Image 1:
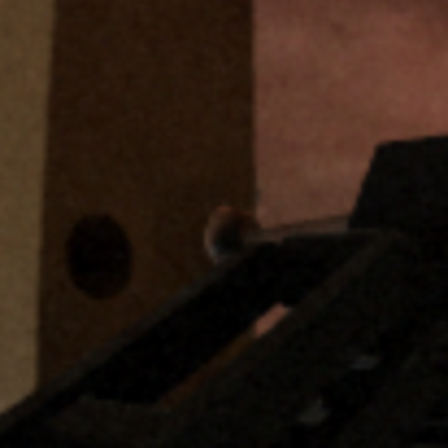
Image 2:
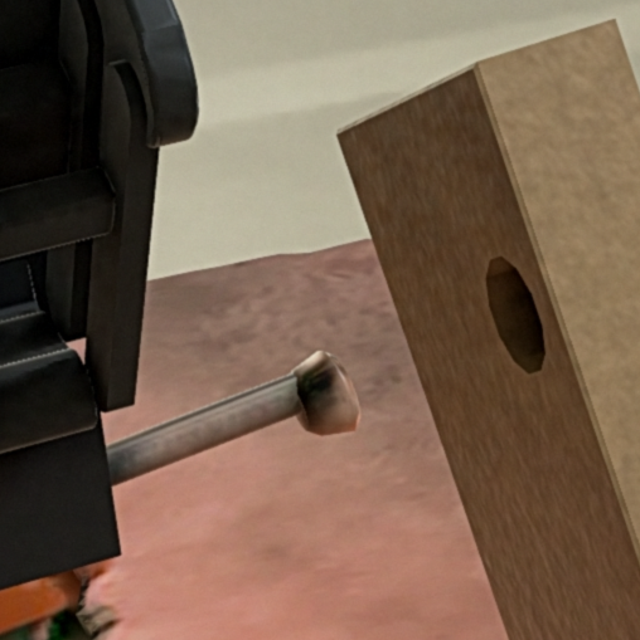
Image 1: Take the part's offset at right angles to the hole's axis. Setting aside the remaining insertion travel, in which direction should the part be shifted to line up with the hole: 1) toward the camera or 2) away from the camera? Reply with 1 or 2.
1

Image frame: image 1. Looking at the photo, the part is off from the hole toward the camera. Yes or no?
No

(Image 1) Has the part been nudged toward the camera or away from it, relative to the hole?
Away from it

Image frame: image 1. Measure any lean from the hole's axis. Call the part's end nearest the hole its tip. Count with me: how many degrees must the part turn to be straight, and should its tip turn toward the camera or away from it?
5 degrees, away from the camera.
